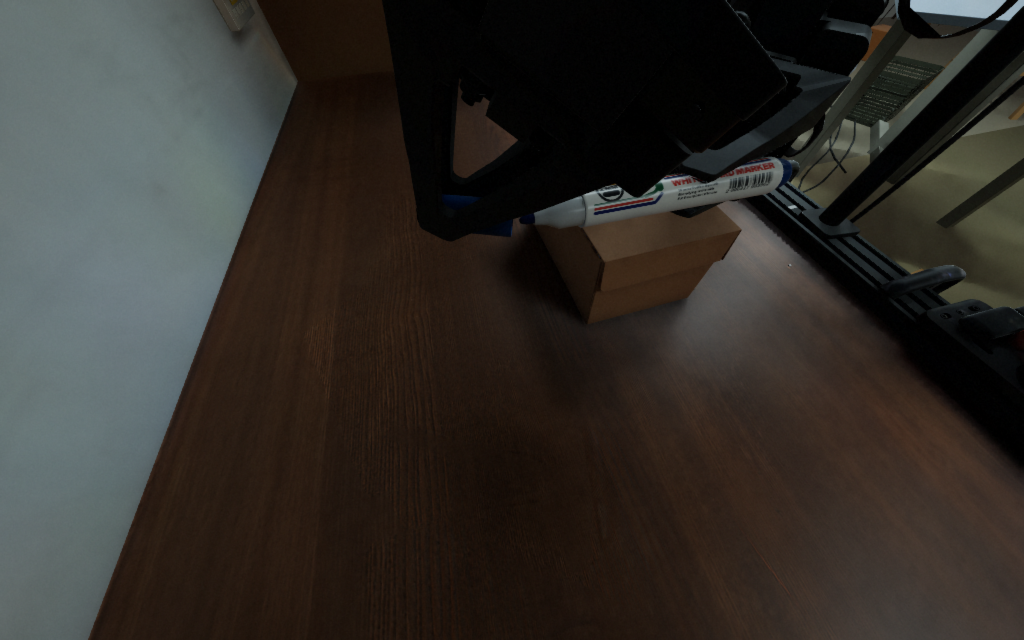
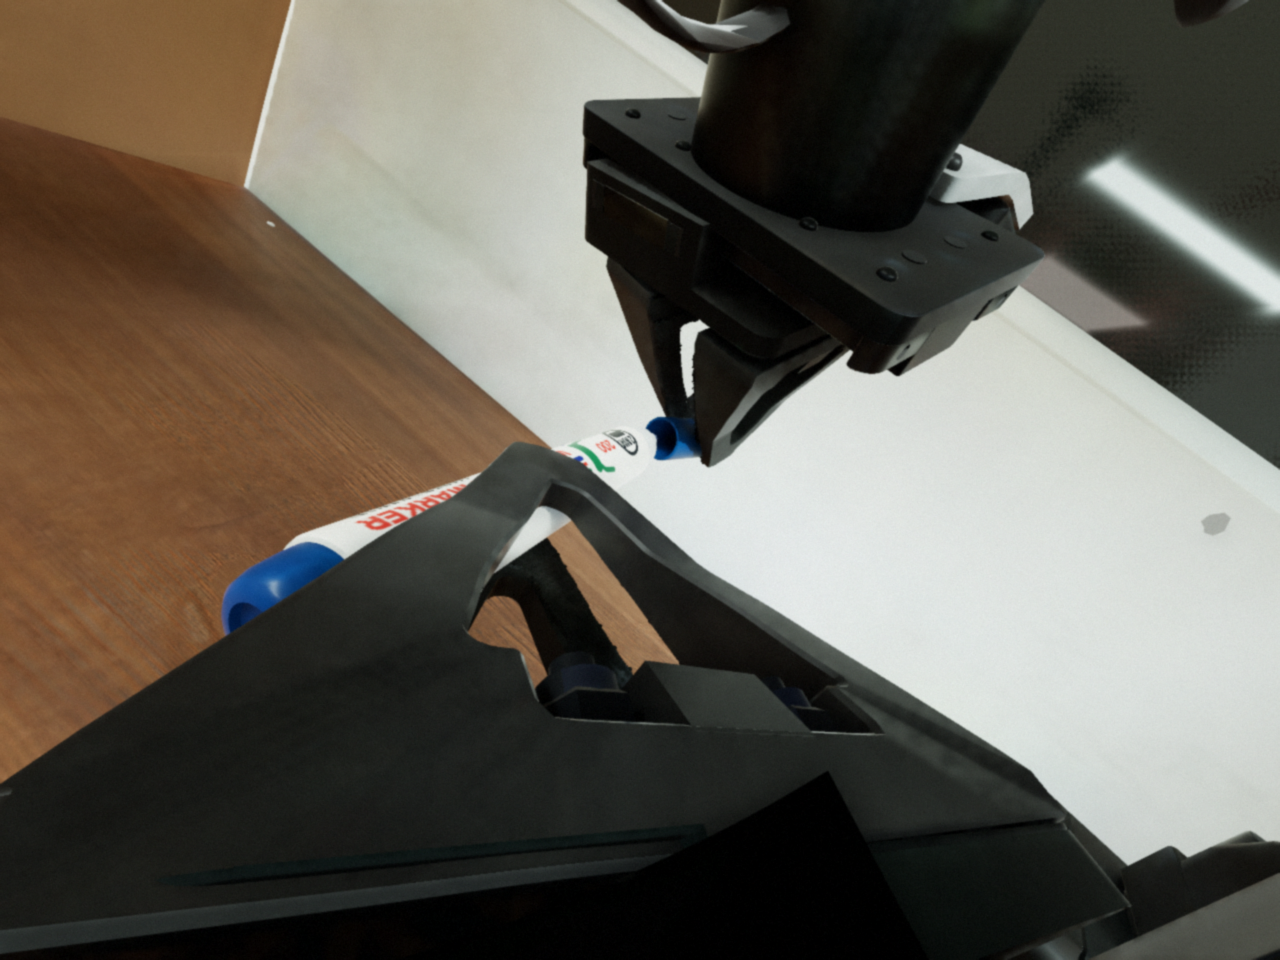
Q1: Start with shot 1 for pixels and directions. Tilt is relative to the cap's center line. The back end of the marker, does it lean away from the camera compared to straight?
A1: Yes
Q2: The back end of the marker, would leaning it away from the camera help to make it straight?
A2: No
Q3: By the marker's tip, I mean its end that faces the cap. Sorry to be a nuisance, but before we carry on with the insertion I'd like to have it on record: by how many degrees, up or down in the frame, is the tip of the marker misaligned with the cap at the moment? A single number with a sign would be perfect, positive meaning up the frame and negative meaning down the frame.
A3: -14.6°
